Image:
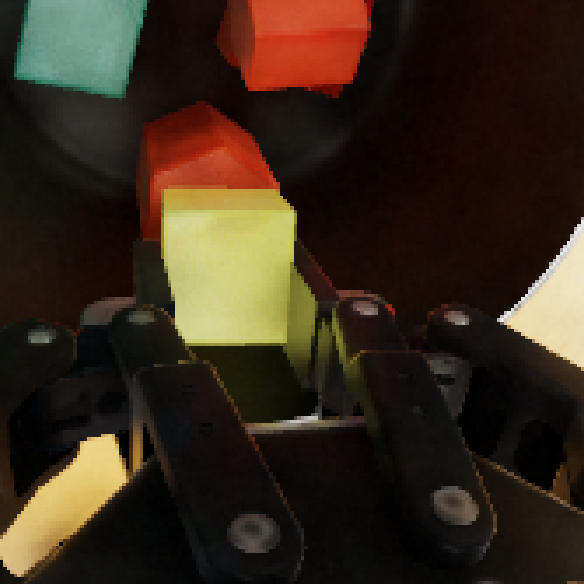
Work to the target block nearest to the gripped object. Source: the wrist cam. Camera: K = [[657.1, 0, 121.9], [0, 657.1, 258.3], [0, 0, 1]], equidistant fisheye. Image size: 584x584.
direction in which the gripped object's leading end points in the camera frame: [0.06, -0.29, 0.96]
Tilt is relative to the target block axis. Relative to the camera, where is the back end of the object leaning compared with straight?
Toward the camera
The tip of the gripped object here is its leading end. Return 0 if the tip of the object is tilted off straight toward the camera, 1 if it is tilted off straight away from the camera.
1
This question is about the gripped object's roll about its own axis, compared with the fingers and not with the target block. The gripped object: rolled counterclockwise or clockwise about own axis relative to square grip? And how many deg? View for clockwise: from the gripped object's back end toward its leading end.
1° counterclockwise
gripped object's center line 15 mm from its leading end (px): [223, 263]
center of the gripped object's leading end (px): [218, 247]
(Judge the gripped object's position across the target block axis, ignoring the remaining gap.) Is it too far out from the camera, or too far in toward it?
Too far out from the camera, 2.7 mm.
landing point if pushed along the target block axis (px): [211, 223]
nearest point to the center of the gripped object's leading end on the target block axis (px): [218, 238]
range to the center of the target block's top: 18.7 cm
